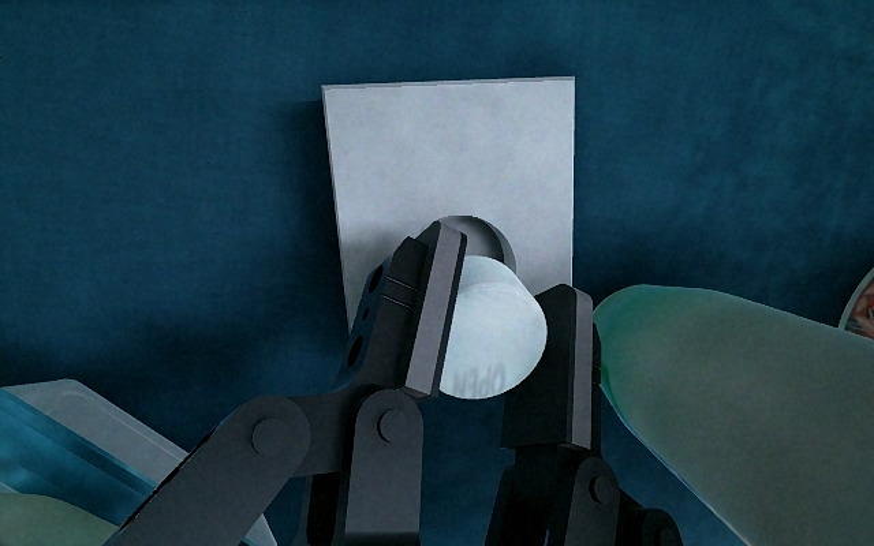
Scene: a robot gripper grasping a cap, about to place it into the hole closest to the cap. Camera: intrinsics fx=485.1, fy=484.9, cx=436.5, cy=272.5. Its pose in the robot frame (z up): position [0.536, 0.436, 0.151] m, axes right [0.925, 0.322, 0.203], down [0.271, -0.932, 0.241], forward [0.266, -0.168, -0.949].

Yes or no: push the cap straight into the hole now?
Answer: No. Swing the cap's back end 9 deg up in the image, pivoting on its leading end. Move the cap 0.61 cm up in the image. Then guide it straight in.
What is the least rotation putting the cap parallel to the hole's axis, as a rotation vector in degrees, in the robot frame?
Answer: [-9, -3, 0]
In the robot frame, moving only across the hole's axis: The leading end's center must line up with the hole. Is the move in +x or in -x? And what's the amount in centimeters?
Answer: -x, 0.12 cm
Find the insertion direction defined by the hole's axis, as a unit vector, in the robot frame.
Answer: [0.00, 0.00, -1.00]
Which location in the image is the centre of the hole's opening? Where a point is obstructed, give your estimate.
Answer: (458, 276)
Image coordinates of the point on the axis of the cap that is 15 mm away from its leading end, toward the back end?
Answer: (483, 342)
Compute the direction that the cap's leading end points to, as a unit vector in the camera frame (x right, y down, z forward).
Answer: [-0.20, -0.39, 0.90]
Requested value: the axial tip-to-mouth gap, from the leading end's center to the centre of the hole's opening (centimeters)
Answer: 1.22 cm
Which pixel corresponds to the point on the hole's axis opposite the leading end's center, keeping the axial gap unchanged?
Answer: (470, 288)
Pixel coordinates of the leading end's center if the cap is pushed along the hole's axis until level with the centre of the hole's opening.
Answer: (454, 297)
